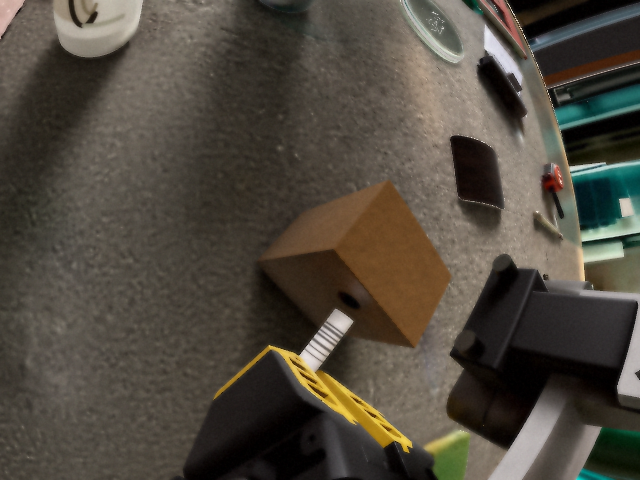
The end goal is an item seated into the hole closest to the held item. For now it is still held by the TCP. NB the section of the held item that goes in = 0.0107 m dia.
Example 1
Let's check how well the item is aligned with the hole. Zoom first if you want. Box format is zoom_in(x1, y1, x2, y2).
zoom_in(280, 270, 390, 380)
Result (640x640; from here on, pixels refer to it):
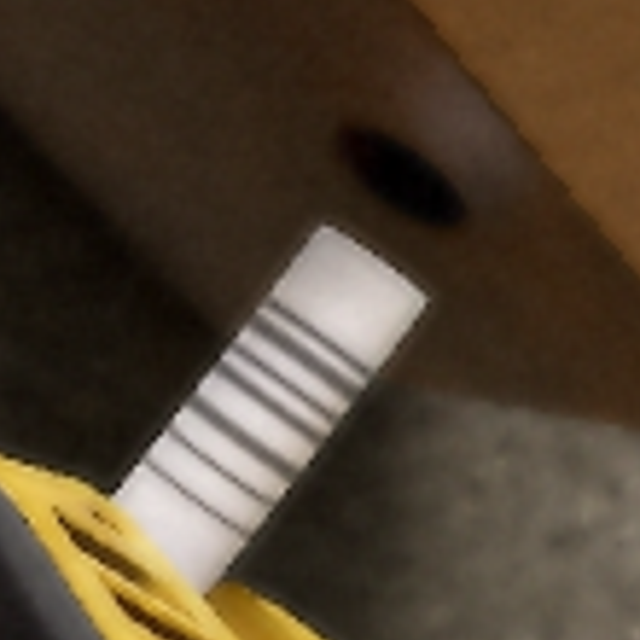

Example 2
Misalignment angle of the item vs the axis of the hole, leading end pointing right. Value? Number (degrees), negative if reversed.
+1

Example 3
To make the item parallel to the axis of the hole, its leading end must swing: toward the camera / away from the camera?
away
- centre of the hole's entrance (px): (399, 178)
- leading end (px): (374, 263)
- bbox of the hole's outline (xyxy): [333, 125, 467, 228]
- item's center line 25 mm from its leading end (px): (189, 506)
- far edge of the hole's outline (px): (383, 202)
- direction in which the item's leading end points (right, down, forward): [0.60, -0.76, 0.23]
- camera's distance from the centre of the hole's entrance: 15.8 cm
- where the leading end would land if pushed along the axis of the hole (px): (435, 177)
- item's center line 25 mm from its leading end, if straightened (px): (196, 505)
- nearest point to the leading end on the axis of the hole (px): (339, 261)
